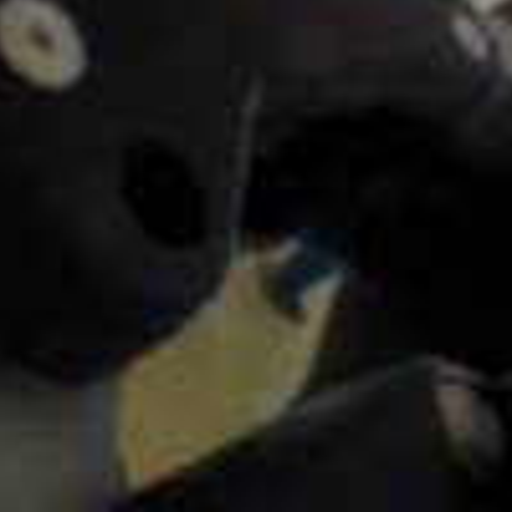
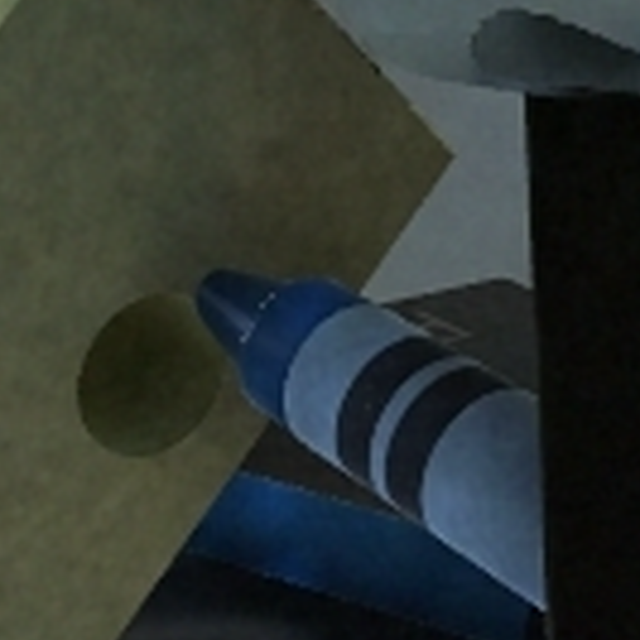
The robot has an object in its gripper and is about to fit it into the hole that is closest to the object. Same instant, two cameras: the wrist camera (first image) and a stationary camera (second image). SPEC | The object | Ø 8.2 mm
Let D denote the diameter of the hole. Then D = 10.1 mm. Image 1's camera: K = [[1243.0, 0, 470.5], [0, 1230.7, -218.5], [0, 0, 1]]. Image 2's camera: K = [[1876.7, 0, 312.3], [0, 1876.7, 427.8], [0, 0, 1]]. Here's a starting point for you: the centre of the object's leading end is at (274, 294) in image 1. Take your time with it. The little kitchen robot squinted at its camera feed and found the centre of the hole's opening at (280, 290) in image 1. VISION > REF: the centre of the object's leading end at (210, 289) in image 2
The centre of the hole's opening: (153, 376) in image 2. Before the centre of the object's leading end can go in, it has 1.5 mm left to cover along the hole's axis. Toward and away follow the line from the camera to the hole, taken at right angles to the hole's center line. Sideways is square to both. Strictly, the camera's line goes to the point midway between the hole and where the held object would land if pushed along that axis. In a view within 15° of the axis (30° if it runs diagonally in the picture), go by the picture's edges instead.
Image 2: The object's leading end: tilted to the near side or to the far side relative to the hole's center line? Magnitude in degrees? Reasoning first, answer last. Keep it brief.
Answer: If it were straight, the object would be seen about 39° from end-on
It's seen about 41° from end-on
Its back end leans 41 - 39 = 2° to the far side, so its leading end points to the near side
=> 2° to the near side

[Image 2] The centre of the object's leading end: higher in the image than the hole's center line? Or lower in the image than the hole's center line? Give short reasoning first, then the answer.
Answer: Leading end at (210, 289), hole at (153, 376)
Gap along the axis ≈ 1.5 mm
Pushed straight in, it lands at (195, 280)
Its miss has a component of 103.2 px toward the top of the picture
Scale that way ≈ 17.4 px/mm
Offset = 103.2 / 17.4 = 5.9 mm
=> Higher

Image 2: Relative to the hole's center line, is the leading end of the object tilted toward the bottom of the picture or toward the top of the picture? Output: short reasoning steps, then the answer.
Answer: Leading end at (210, 289)
20 mm back along its center line: (436, 434)
If it were straight, that would be at (437, 413)
The difference has a component of 18.5 px toward the bottom of the picture
At about 20.32 px/mm, that's 18.5 / 20.32 = 0.9 mm
Its back end leans asin(0.9 / 20) = 3° that way, so its leading end points toward the top of the picture
=> Up
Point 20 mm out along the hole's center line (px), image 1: (395, 195)
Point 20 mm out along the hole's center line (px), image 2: (368, 511)
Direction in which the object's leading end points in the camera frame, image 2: [-0.60, -0.41, 0.69]
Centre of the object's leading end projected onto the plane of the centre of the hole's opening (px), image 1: (265, 302)
